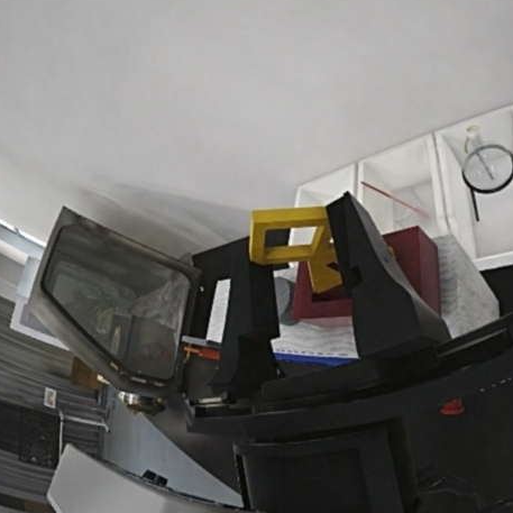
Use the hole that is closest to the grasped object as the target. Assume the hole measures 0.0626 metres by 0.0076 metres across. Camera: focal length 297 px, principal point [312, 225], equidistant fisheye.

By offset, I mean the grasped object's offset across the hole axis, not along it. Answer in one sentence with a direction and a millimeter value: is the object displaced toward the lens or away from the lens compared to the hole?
It is displaced 3.4 mm toward the lens.
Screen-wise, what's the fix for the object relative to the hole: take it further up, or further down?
Take it further down on the screen.
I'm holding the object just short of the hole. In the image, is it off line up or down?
up
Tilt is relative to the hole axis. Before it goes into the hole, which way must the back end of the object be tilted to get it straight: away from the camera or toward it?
The back end must be tilted 9° away from the camera.
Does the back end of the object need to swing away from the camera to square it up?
Yes
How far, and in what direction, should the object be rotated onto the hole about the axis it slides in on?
17 degrees clockwise
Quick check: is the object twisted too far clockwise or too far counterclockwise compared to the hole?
counterclockwise
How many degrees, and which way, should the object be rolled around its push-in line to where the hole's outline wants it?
17° clockwise.
